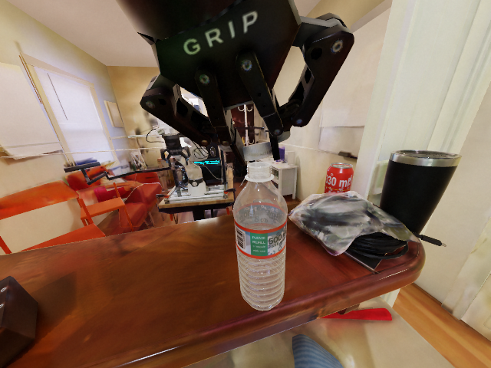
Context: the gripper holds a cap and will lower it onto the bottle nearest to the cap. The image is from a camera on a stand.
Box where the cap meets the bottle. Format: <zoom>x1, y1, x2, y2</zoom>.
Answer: <zoom>200, 120, 300, 220</zoom>
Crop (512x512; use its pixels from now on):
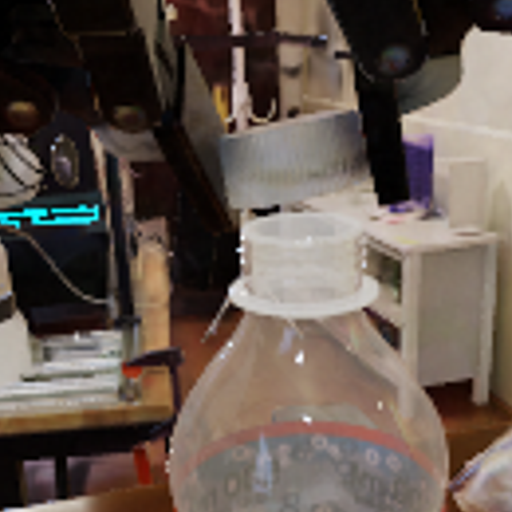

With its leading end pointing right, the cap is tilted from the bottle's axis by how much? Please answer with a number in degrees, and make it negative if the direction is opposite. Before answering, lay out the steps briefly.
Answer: Leading end at (299, 191)
10 mm back along its center line: (290, 144)
If it were straight, that would be at (298, 143)
The difference has a component of 8.3 px left
At about 4.8 px/mm, that's 8.3 / 4.8 = 1.7 mm
Its top leans asin(1.7 / 10) = 10° that way, so its leading end points right
Answer: 10

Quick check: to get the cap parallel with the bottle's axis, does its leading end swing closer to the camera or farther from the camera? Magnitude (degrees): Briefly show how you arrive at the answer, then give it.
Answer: If it were straight, the cap would be seen about 79° from end-on
It's seen about 82° from end-on
Its top leans 82 - 79 = 3° farther from the camera, so its leading end points closer to the camera
Answer: 3 degrees farther

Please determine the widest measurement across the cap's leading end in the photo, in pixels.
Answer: 144

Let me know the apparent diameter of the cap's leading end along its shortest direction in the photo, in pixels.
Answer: 20

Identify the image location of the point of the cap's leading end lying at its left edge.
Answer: (229, 206)

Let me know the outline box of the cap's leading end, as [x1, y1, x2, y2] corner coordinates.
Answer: [229, 174, 370, 209]

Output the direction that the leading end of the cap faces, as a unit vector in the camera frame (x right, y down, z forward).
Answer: [0.22, 0.94, 0.28]

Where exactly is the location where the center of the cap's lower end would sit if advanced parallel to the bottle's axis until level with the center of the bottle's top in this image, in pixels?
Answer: (299, 219)

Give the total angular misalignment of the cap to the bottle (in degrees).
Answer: 10
